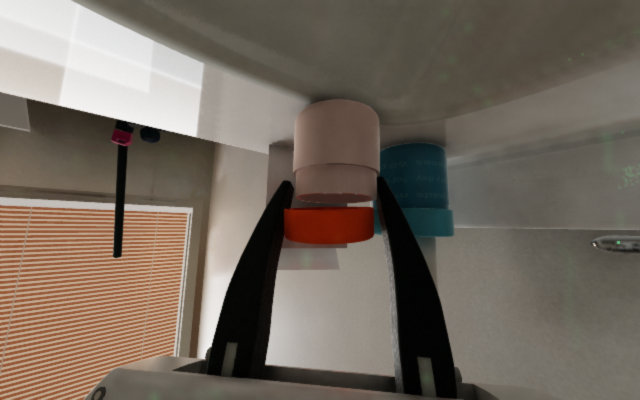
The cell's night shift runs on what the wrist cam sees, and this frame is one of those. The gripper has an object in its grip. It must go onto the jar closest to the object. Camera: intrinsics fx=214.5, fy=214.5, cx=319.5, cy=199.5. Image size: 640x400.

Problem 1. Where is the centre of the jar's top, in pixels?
(335, 199)

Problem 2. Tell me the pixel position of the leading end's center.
(328, 208)

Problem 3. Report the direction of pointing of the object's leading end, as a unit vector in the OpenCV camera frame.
[-0.02, -1.00, 0.00]

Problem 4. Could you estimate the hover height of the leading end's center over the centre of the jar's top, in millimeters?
6 mm

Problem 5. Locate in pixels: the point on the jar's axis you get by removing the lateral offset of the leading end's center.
(335, 208)

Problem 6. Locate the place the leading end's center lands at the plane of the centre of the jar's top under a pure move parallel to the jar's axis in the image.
(328, 198)

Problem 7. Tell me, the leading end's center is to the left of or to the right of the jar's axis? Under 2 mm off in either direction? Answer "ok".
left

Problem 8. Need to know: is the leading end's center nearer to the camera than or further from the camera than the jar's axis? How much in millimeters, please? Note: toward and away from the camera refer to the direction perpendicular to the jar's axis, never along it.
Hard to tell from this view: probably between 14 mm nearer and 6 mm further. I'd look again from closer, or from another side.

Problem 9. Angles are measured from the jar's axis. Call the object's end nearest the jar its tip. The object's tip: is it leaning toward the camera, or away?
toward

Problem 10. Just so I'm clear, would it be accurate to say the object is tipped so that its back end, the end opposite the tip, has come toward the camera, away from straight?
No

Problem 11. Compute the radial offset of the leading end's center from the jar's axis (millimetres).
4 mm
